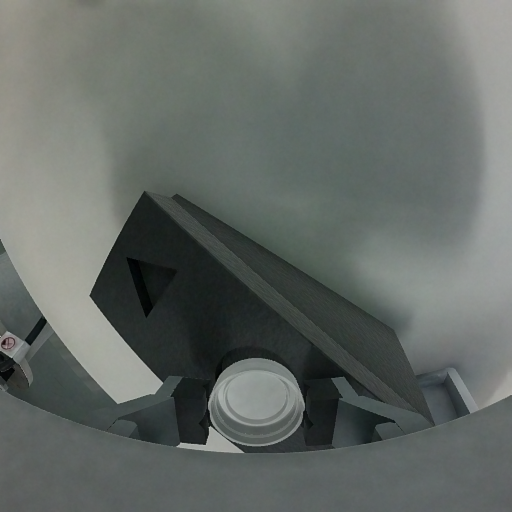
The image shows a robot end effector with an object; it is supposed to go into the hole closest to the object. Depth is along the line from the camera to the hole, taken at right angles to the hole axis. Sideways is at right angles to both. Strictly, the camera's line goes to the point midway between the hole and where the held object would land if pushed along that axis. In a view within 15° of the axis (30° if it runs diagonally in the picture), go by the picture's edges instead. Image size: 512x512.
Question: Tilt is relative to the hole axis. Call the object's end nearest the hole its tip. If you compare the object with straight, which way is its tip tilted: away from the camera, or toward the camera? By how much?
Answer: Away from the camera, 9 degrees
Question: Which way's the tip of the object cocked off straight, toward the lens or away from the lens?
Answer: Away
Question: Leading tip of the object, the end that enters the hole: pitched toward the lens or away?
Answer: Away
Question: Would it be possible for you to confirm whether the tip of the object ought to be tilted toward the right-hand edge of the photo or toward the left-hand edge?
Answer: It ought to be tilted toward the right-hand edge.
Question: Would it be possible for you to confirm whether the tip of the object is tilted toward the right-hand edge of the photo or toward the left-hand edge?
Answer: It is tilted toward the left-hand edge.
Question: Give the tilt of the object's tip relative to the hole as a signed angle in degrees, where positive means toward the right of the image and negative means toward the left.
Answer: -12°
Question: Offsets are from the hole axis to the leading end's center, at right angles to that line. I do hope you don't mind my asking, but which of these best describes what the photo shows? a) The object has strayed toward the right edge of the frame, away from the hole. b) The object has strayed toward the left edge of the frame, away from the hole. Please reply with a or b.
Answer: a
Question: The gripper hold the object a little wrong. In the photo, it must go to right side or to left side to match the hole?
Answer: Left side
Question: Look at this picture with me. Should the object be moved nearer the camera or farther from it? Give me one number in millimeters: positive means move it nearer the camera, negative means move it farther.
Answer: +1.0 mm
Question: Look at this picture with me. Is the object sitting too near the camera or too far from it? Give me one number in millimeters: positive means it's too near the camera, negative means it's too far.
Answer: -1.0 mm
